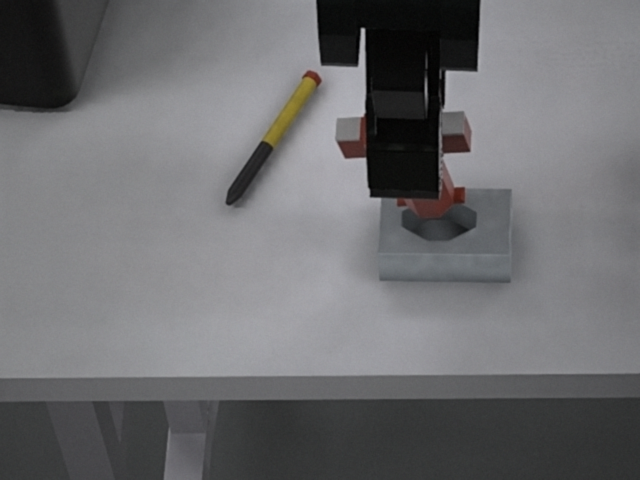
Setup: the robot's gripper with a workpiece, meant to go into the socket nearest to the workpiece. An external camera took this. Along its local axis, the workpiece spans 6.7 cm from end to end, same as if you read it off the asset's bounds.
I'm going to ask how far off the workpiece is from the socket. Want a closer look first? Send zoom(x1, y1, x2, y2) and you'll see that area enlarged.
zoom(380, 140, 550, 310)
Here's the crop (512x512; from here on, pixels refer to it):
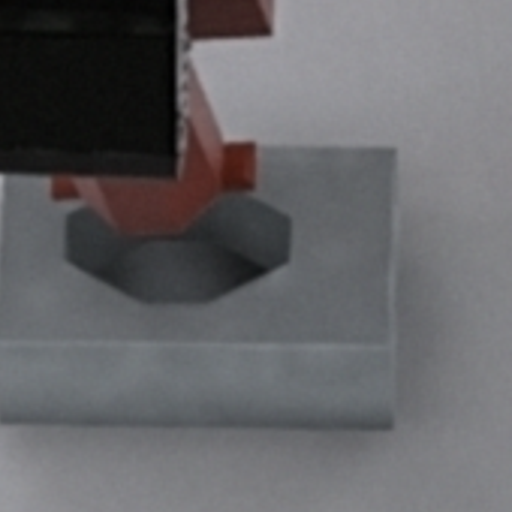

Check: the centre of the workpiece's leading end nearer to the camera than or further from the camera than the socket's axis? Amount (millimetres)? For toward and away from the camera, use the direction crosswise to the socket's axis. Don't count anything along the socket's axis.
Further, 2.6 mm

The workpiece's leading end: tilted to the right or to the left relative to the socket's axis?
Right

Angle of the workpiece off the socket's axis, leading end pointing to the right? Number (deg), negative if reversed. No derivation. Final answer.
+10

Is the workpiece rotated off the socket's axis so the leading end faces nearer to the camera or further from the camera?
Further

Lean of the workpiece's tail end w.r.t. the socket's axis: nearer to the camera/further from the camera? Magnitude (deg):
Nearer, 11°
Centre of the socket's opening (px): [177, 238]
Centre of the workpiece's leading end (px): [156, 177]
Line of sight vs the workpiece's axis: 29°
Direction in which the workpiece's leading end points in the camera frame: [0.24, 0.42, 0.87]
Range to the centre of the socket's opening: 95.3 cm
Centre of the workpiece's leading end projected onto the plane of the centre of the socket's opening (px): [159, 225]
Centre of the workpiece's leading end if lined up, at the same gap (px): [174, 191]
